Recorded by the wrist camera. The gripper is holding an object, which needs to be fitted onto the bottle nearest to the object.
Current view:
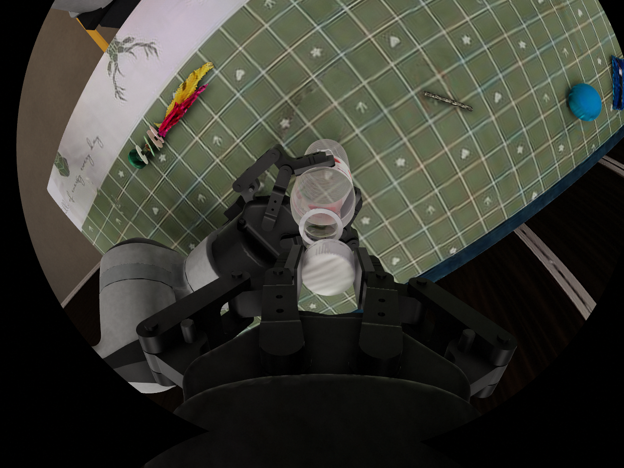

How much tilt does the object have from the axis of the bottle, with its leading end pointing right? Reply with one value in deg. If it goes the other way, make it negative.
0

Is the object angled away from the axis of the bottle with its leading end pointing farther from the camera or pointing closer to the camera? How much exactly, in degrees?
1° farther

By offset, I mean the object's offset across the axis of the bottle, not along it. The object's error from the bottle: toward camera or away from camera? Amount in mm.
Toward camera, 2 mm.

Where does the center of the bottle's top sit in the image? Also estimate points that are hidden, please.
(320,228)

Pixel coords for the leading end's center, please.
(328,260)

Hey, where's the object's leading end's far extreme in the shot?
(327,280)

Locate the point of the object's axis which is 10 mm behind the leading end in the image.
(328,270)

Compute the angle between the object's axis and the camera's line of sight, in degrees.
35

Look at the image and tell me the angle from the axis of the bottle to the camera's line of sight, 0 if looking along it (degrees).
29

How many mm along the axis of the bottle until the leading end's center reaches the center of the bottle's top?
43 mm

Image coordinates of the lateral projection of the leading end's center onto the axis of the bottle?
(318,262)

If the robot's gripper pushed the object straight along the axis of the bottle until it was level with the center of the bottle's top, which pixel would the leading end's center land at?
(329,226)
